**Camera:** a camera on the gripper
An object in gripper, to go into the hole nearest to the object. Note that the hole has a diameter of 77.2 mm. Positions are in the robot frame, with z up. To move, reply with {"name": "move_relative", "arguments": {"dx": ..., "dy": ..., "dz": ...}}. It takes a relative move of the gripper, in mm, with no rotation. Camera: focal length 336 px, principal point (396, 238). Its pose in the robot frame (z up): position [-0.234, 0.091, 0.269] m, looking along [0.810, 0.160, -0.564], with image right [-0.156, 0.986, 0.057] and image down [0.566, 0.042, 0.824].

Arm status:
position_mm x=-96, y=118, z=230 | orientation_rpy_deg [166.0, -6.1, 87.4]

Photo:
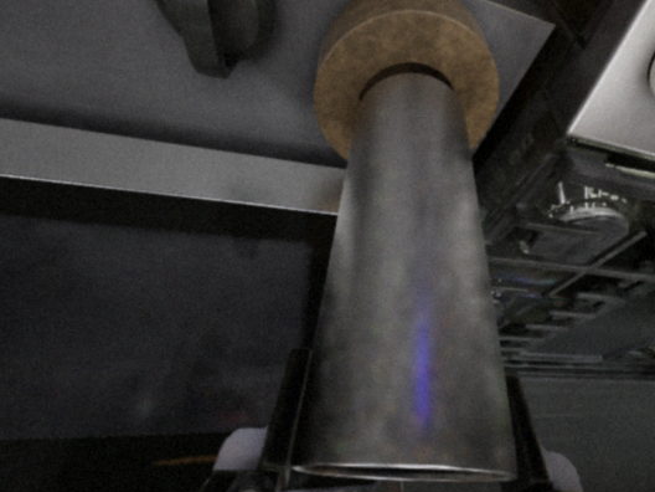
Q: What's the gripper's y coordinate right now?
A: 118
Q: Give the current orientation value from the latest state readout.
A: [166.0, -6.1, 87.4]
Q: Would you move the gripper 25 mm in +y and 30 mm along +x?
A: {"name": "move_relative", "arguments": {"dx": 30, "dy": 25, "dz": 0}}
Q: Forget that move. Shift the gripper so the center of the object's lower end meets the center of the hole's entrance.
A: {"name": "move_relative", "arguments": {"dx": 10, "dy": 2, "dz": -30}}
